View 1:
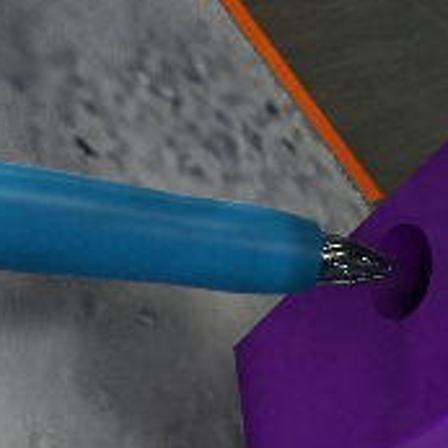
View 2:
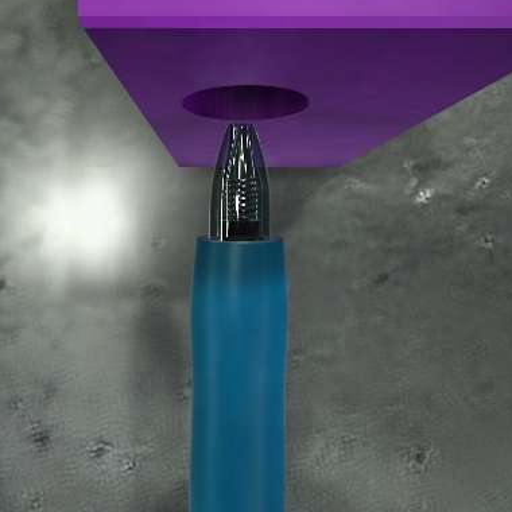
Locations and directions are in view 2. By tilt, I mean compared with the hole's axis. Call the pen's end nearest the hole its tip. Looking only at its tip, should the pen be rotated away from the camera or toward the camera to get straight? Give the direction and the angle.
Away from the camera, 5°
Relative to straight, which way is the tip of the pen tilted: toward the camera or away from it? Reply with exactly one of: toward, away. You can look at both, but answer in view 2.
toward
